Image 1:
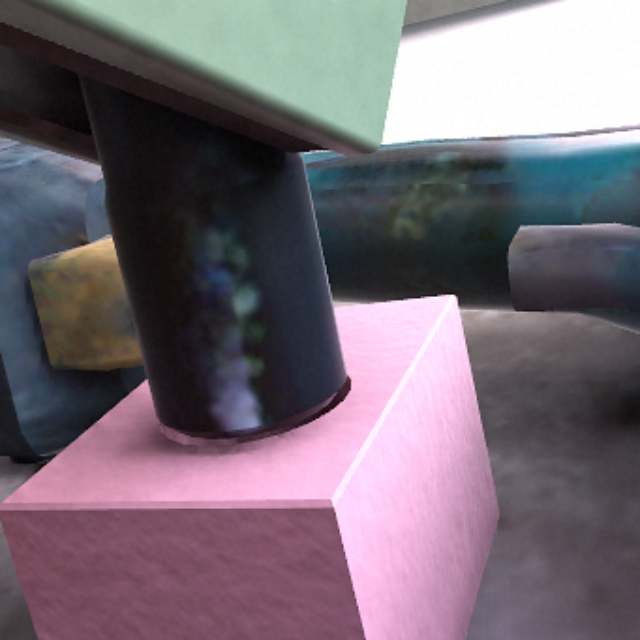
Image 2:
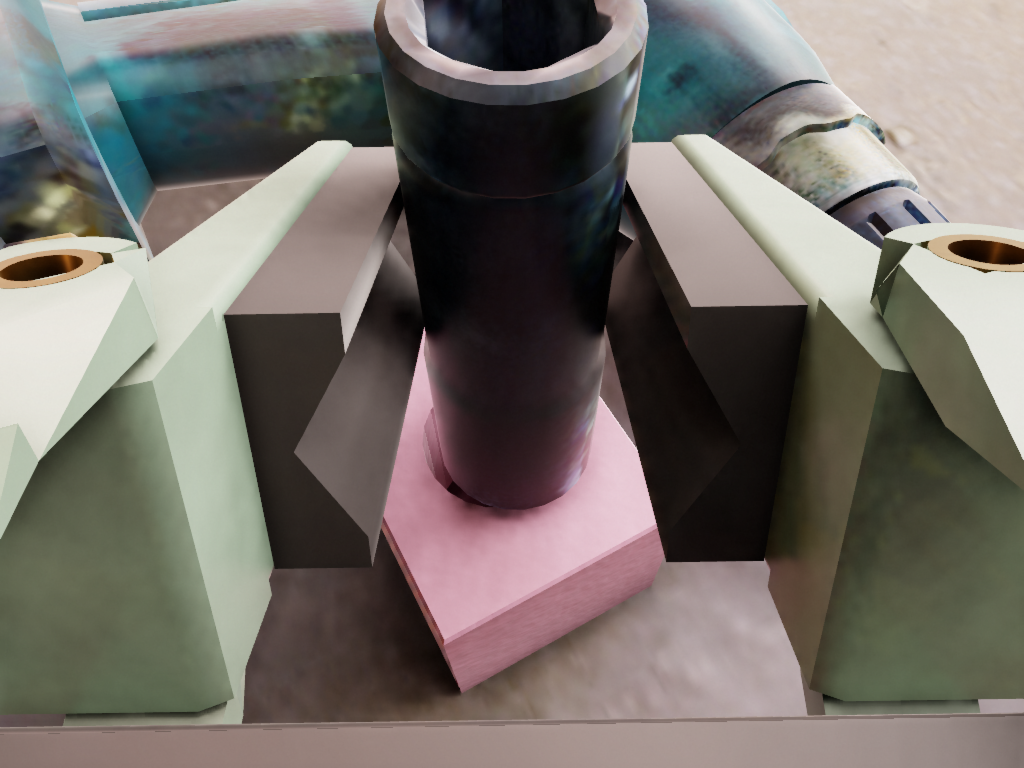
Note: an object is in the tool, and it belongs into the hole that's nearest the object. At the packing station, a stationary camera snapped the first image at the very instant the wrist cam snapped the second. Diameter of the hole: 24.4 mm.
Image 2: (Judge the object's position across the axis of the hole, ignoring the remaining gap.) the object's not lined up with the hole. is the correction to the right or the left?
to the left
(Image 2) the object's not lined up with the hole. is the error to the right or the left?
to the right
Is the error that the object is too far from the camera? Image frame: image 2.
No
